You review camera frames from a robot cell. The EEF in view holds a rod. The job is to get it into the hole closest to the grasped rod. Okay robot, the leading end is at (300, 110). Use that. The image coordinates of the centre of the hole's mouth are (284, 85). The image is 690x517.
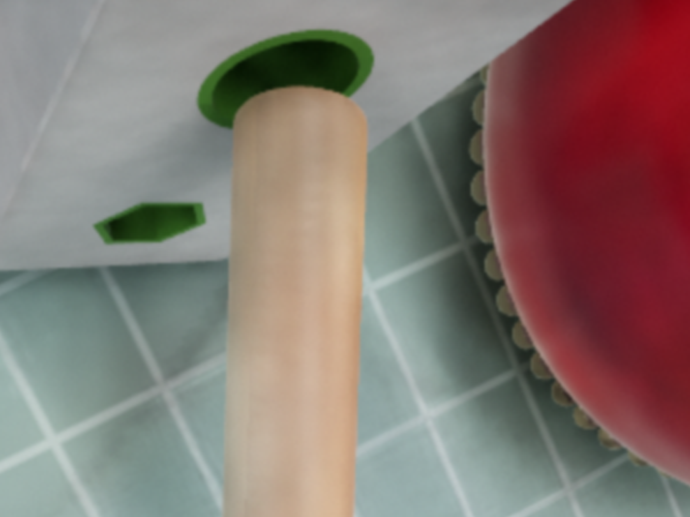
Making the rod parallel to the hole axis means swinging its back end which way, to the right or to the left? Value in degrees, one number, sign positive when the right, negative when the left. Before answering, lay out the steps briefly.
Leading end at (300, 110)
50 mm back along its center line: (292, 388)
If it were straight, that would be at (351, 382)
The difference has a component of 59.5 px to the left
At about 5.14 px/mm, that's 59.5 / 5.14 = 11.6 mm
Its back end leans asin(11.6 / 50) = 13° that way, so its leading end points to the right
So: 13
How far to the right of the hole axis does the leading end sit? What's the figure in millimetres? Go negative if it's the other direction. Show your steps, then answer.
Leading end at (300, 110), hole at (284, 85)
Gap along the axis ≈ 4.1 mm
Pushed straight in, it lands at (296, 87)
Its miss has a component of 11.1 px to the right
Scale that way ≈ 5.55 px/mm
Offset = 11.1 / 5.55 = 2.0 mm
So: 2.0
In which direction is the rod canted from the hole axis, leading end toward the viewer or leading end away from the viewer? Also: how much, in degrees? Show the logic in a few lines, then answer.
If it were straight, the rod would be seen about 67° from end-on
It's seen about 69° from end-on
Its back end leans 69 - 67 = 2° away from the viewer, so its leading end points toward the viewer
So: toward, 2 deg
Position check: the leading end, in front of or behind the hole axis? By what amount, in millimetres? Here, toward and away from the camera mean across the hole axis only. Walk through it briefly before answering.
Leading end at (300, 110), hole at (284, 85)
Gap along the axis ≈ 4.1 mm
Pushed straight in, it lands at (296, 87)
Its miss has a component of 4.7 px away from the viewer
Scale that way ≈ 2.68 px/mm
Offset = 4.7 / 2.68 = 1.8 mm
So: behind, 1.8 mm
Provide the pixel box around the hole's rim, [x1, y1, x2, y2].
[211, 39, 359, 123]
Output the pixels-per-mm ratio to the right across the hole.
5.6
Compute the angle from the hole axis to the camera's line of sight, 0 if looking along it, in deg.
65 deg
